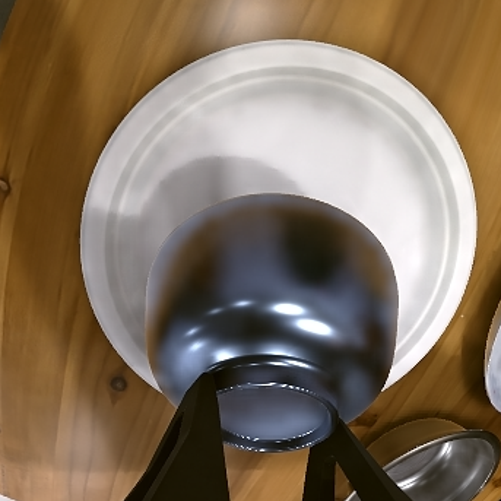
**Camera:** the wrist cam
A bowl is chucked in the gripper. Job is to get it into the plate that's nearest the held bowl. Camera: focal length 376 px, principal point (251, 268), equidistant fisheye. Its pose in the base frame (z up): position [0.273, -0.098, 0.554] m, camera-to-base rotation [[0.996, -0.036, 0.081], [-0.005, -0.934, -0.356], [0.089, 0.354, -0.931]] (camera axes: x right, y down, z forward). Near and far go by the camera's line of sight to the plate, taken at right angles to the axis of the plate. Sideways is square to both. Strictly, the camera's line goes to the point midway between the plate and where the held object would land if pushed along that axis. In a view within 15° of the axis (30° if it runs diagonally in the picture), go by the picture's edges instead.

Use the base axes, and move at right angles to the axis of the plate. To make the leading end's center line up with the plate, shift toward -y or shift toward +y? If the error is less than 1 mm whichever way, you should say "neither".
+y
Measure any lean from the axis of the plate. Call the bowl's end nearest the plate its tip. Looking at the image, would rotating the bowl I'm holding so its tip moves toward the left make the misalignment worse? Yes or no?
No
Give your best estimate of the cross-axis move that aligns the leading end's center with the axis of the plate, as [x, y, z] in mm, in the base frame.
[18.9, 6.9, 0.0]
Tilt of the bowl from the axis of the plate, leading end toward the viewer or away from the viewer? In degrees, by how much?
Toward, 11.9°
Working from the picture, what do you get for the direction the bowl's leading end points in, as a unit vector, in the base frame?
[0.15, 0.29, -0.95]
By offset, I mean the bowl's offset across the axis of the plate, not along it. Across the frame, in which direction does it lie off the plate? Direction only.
left
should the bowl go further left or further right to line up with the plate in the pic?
further right
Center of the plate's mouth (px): (298, 265)
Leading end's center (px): (272, 306)
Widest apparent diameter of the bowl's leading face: 246 px
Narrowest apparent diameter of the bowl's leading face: 188 px
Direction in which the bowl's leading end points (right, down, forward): [0.07, -0.61, 0.79]
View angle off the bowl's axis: 43.2°
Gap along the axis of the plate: 0.0337 m
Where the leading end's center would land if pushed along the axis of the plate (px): (263, 278)
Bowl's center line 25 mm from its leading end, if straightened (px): (280, 334)
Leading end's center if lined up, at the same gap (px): (313, 290)
